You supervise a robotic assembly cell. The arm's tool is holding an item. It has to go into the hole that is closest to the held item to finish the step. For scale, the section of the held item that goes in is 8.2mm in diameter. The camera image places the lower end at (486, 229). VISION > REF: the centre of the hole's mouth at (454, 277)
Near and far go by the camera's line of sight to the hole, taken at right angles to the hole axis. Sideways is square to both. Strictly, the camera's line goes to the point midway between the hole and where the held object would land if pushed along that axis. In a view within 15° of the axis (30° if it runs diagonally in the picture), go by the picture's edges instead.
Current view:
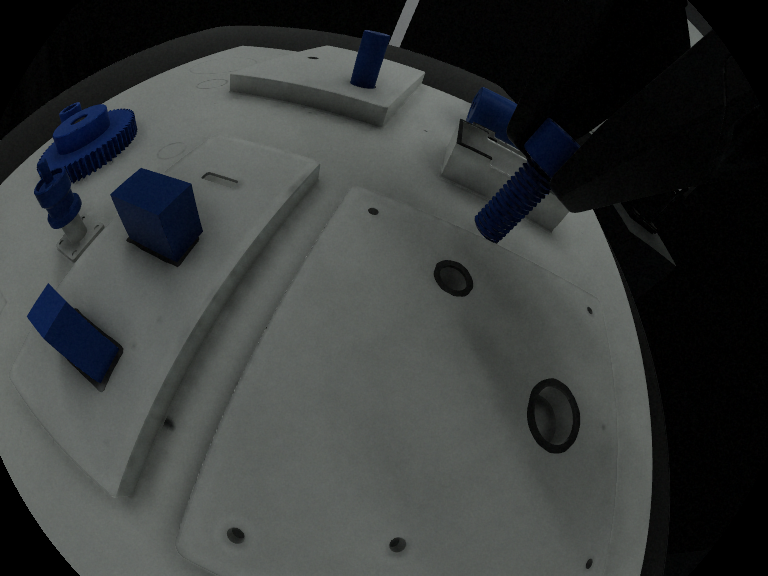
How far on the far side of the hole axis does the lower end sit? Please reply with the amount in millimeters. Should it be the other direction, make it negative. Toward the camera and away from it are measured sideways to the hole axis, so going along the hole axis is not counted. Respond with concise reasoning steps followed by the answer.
Lower end at (486, 229), hole at (454, 277)
Gap along the axis ≈ 21.1 mm
Pushed straight in, it lands at (448, 281)
Its miss has a component of 6.0 px toward the camera
Scale that way ≈ 2.45 px/mm
Offset = 6.0 / 2.45 = 2.4 mm
So: -2.4
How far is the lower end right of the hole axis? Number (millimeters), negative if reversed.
-0.6
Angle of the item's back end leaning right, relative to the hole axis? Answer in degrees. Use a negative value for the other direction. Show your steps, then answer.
Lower end at (486, 229)
20 mm back along its center line: (545, 168)
If it were straight, that would be at (533, 161)
The difference has a component of 14.3 px right
At about 5.08 px/mm, that's 14.3 / 5.08 = 2.8 mm
Its back end leans asin(2.8 / 20) = 8° that way, so its lower end points left
So: 8
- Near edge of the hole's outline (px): (447, 286)
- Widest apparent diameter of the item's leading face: 35 px
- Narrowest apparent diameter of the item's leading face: 15 px
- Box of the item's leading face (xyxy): [472, 216, 499, 243]
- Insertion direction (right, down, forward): [-0.26, 0.55, 0.80]
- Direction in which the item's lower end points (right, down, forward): [-0.43, 0.51, 0.75]
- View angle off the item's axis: 64°
